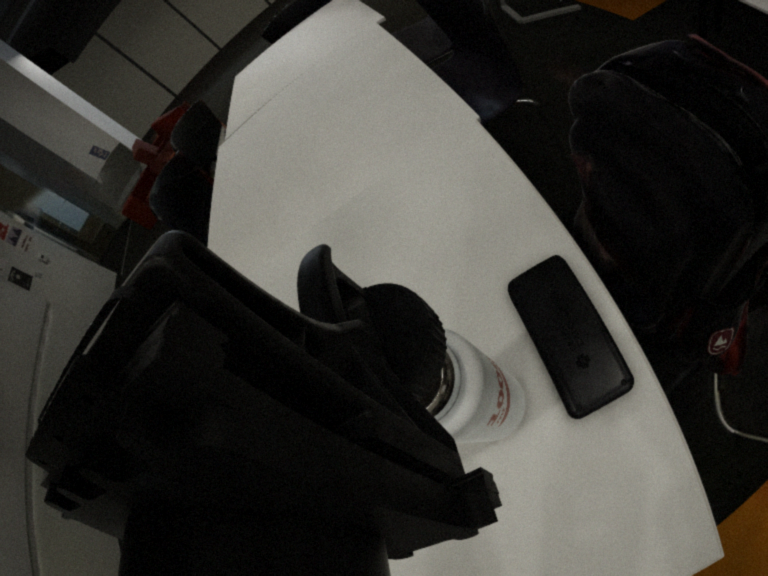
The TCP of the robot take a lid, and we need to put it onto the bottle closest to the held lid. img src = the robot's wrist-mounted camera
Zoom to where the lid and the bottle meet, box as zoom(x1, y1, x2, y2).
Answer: zoom(310, 230, 580, 500)
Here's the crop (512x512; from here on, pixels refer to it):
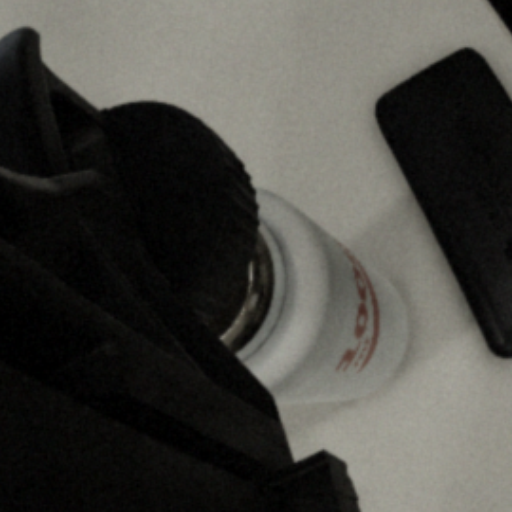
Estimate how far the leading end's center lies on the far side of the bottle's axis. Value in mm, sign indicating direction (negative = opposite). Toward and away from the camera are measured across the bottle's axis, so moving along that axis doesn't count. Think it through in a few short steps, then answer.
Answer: Leading end at [153, 234], bottle at [176, 276]
Gap along the axis ≈ 39.0 mm
Pushed straight on, it lands at [209, 259]
Its miss has a component of 24.2 px closer to the camera
Scale that way ≈ 2.52 px/mm
Offset = 24.2 / 2.52 = 9.6 mm
So: -9.6
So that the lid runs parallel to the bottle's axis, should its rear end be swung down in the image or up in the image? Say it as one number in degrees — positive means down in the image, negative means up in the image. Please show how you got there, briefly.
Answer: Leading end at [153, 234]
50 mm back along its center line: [49, 173]
If it were straight, that would be at [50, 188]
The difference has a component of 13.6 px up in the image
At about 4.14 px/mm, that's 13.6 / 4.14 = 3.3 mm
Its rear end leans asin(3.3 / 50) = 4° that way, so its leading end points down in the image
So: 4
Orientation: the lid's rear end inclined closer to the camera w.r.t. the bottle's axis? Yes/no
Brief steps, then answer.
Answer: If it were straight, the lid would be seen about 33° from end-on
It's seen about 36° from end-on
Its rear end leans 36 - 33 = 3° farther from the camera, so its leading end points closer to the camera
So: No
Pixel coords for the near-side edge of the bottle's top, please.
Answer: [248, 305]
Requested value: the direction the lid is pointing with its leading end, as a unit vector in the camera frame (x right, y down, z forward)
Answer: [0.52, 0.43, 0.74]
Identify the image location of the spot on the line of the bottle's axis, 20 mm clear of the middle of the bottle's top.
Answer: [147, 266]
